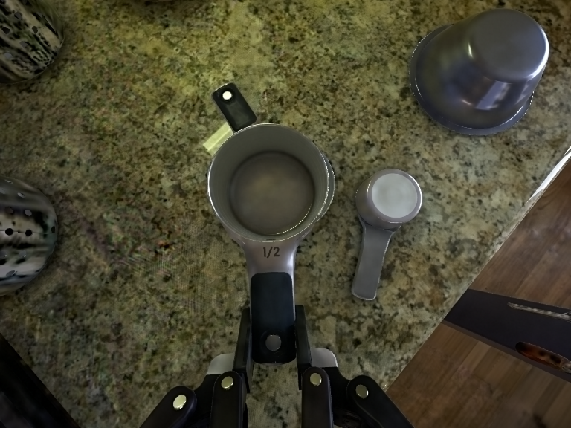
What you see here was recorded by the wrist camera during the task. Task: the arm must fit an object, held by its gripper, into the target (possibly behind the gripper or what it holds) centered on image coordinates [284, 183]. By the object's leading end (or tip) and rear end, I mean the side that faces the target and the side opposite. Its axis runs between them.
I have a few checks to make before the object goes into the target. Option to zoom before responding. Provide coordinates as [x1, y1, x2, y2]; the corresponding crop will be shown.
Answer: [170, 100, 410, 340]
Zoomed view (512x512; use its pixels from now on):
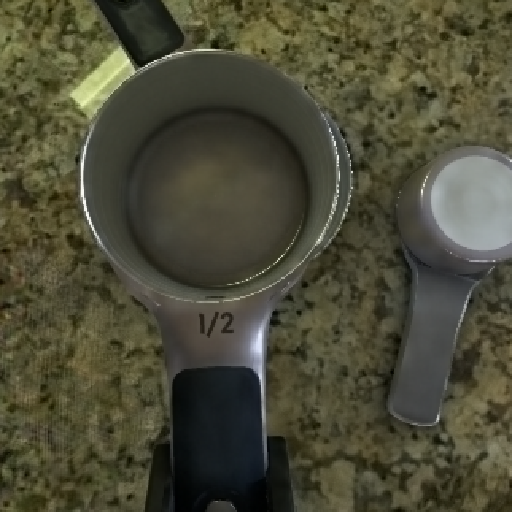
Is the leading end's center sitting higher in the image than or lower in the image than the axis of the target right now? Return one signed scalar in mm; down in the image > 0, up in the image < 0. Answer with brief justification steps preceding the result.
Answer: Leading end at (216, 197), target at (243, 176)
Gap along the axis ≈ 25.4 mm
Pushed straight in, it lands at (219, 212)
Its miss has a component of 35.6 px down in the image
Scale that way ≈ 2.45 px/mm
Offset = 35.6 / 2.45 = 14.5 mm
Answer: +14.5
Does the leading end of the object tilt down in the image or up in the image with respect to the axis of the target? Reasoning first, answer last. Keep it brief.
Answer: Leading end at (216, 197)
30 mm back along its center line: (209, 177)
If it were straight, that would be at (210, 172)
The difference has a component of 4.8 px down in the image
At about 3.37 px/mm, that's 4.8 / 3.37 = 1.4 mm
Its rear end leans asin(1.4 / 30) = 3° that way, so its leading end points up in the image
Answer: Up
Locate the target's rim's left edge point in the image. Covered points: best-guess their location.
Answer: (138, 176)
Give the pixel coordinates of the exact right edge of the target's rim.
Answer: (349, 176)
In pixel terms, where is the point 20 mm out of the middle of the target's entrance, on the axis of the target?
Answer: (244, 161)
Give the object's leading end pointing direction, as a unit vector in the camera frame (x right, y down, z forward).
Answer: [0.00, 0.10, 1.00]
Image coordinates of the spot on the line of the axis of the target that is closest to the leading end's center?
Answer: (244, 156)
